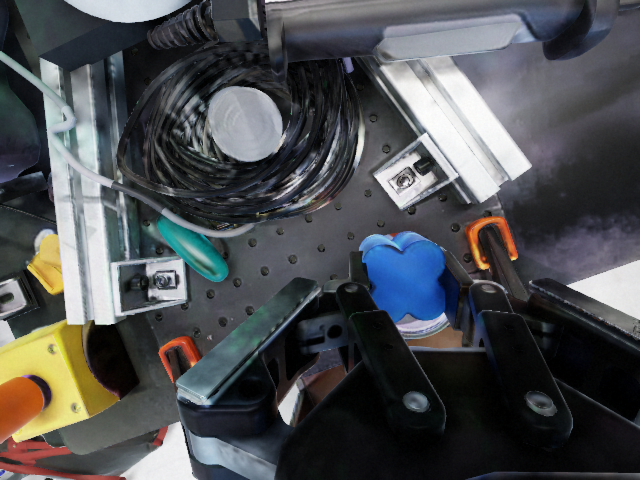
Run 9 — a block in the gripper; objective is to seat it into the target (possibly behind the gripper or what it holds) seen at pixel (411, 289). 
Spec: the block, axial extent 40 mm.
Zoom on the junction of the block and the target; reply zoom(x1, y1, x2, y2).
zoom(260, 130, 520, 390)
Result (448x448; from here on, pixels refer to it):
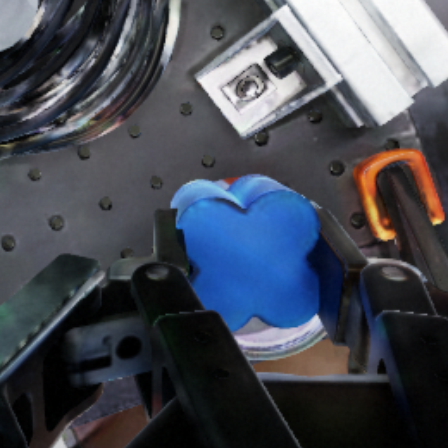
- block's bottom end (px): (229, 232)
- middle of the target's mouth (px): (260, 274)
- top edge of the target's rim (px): (262, 196)
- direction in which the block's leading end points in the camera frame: [0.08, -0.13, 0.99]
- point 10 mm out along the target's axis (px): (265, 281)
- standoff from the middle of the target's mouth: 2.26 cm
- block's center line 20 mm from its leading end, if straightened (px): (238, 244)
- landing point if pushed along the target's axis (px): (221, 222)

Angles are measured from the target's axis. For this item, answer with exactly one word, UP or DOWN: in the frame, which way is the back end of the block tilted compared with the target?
DOWN

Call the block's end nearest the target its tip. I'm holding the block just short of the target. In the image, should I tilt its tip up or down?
Down

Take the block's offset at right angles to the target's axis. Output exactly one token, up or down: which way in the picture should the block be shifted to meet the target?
down

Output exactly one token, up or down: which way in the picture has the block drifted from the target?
up

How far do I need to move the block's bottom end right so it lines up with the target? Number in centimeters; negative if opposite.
1.44

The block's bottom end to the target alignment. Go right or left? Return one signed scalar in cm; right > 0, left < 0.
1.44
